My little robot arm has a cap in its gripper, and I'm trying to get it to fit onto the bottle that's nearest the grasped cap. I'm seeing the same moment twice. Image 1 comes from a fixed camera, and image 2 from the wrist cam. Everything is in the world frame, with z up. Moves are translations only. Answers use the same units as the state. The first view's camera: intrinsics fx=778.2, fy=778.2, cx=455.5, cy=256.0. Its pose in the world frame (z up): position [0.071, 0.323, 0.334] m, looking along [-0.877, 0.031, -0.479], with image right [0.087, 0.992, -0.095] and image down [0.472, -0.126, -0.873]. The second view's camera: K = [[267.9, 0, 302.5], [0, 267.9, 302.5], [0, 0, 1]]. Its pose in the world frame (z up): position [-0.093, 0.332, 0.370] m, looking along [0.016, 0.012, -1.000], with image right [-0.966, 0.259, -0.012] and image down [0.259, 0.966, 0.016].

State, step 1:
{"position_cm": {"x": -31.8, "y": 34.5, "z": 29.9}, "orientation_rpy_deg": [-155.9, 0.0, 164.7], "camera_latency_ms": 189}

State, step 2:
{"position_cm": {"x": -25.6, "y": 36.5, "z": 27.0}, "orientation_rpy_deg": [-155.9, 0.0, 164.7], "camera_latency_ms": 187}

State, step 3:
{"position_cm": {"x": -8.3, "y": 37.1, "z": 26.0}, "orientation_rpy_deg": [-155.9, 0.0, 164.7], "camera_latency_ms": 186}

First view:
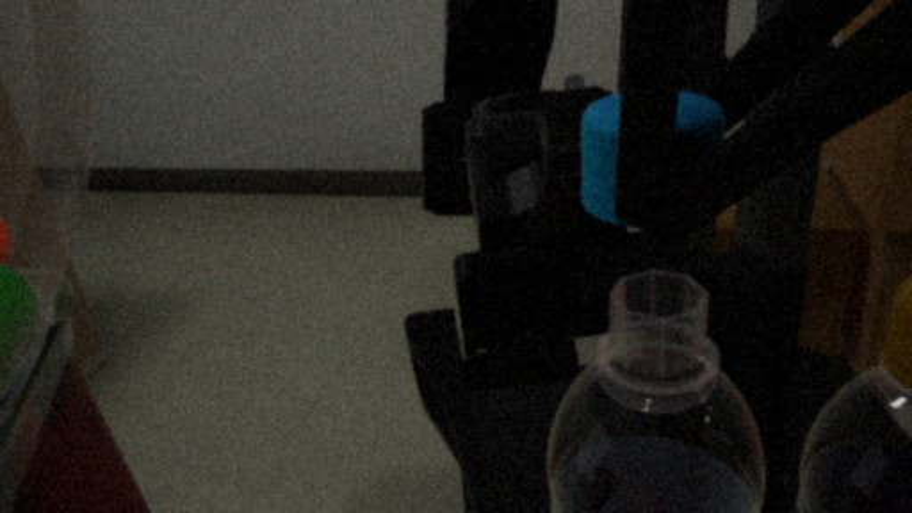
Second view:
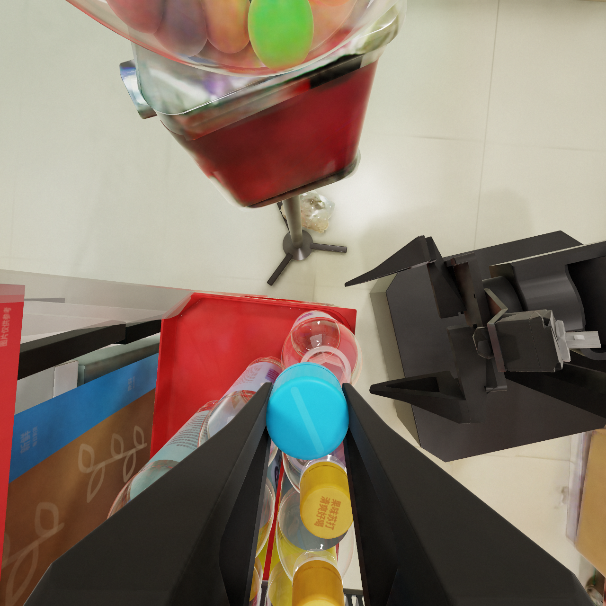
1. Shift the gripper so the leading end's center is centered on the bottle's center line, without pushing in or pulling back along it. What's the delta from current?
{"x": -1.0, "y": 0.6, "z": 0.0}

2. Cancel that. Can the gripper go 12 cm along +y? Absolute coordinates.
{"x": -8.3, "y": 49.1, "z": 26.0}

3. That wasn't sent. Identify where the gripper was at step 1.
{"x": -31.8, "y": 34.5, "z": 29.9}

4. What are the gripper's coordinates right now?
{"x": -8.3, "y": 37.1, "z": 26.0}

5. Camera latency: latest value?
186 ms
